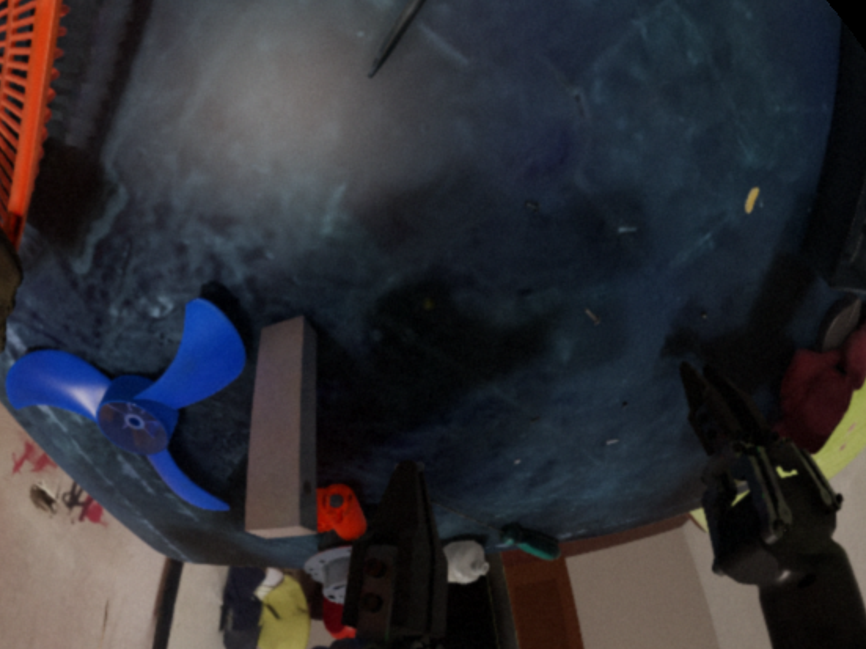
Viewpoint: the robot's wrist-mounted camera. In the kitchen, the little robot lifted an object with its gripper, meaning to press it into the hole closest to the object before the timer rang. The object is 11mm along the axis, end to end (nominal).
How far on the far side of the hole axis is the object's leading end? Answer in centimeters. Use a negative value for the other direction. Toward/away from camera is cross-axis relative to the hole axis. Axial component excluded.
0.16
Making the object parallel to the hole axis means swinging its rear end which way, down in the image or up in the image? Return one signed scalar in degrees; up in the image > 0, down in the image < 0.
-5.2
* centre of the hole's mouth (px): (307, 488)
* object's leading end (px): (395, 473)
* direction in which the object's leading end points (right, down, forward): [-0.93, 0.31, 0.18]
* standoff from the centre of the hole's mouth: 3.43 cm
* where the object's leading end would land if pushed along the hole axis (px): (309, 487)
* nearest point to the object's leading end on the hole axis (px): (394, 474)
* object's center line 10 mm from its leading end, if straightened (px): (422, 468)
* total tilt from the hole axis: 5.2 degrees
